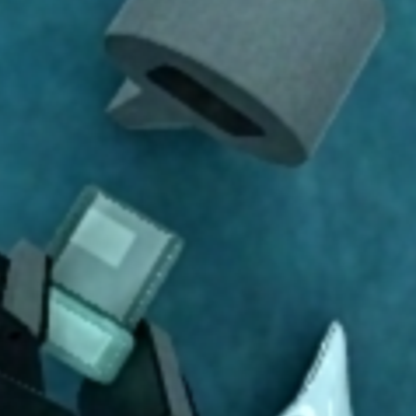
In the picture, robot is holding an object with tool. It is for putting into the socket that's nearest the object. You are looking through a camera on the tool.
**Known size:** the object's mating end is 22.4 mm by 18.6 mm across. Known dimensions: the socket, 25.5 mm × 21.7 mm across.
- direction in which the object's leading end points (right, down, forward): [0.51, -0.86, 0.05]
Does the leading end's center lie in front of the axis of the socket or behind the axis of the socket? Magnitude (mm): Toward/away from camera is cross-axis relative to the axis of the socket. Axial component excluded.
Hard to tell from this view: probably between 7.0 mm in front and 6.0 mm behind. A closer look or another angle would help.
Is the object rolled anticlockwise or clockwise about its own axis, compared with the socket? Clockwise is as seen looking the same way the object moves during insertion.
anticlockwise
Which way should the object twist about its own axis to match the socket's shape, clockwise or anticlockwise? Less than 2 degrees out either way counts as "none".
clockwise
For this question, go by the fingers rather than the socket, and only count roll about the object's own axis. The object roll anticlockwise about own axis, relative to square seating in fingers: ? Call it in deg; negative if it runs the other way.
16
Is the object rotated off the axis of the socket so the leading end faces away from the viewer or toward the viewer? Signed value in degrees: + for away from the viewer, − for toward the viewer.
4
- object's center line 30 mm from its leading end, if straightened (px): (57,343)
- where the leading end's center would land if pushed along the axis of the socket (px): (205,100)
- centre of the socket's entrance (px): (203,102)
